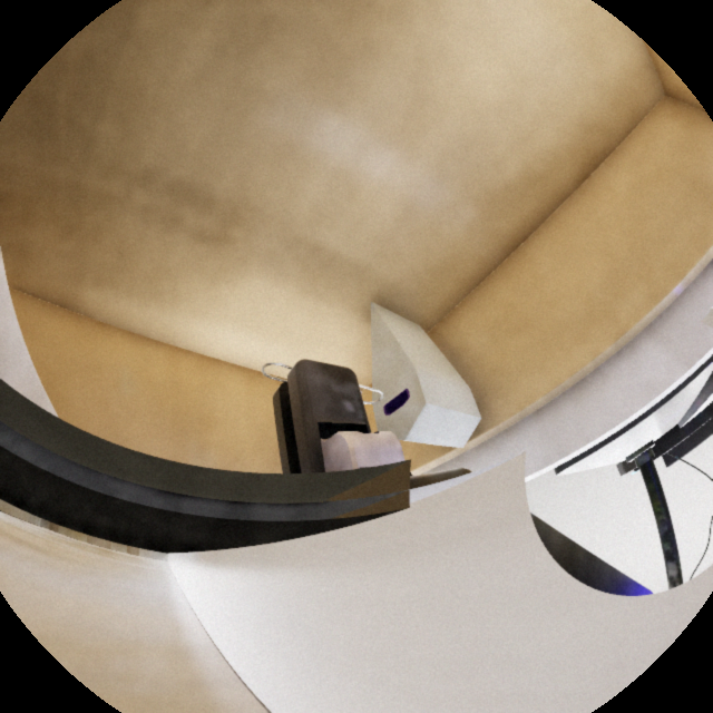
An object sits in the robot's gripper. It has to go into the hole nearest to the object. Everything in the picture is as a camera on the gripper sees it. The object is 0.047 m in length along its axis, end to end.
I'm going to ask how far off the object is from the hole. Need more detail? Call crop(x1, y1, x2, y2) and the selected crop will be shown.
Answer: crop(350, 340, 470, 460)
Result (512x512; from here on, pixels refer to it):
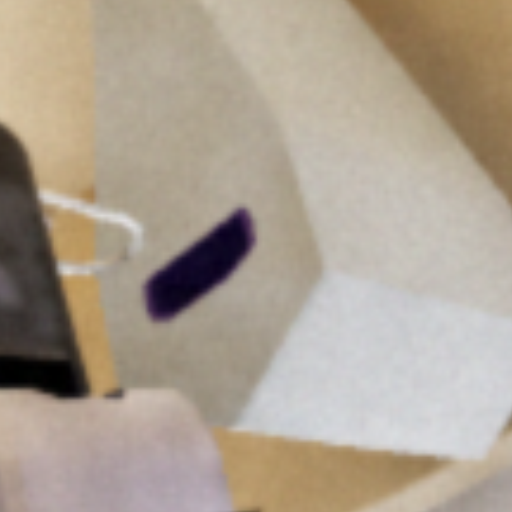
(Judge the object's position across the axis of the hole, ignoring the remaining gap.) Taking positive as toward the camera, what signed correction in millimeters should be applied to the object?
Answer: -4 mm
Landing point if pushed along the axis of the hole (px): [227, 280]
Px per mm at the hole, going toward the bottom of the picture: 10.1
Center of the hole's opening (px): [198, 270]
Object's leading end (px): [132, 255]
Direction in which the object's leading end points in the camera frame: [0.81, 0.30, 0.51]
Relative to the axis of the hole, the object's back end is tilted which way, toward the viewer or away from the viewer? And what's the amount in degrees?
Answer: 0°
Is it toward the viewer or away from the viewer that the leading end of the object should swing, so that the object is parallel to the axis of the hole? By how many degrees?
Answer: 0°
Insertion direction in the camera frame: [0.81, 0.29, 0.51]
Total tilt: 1°
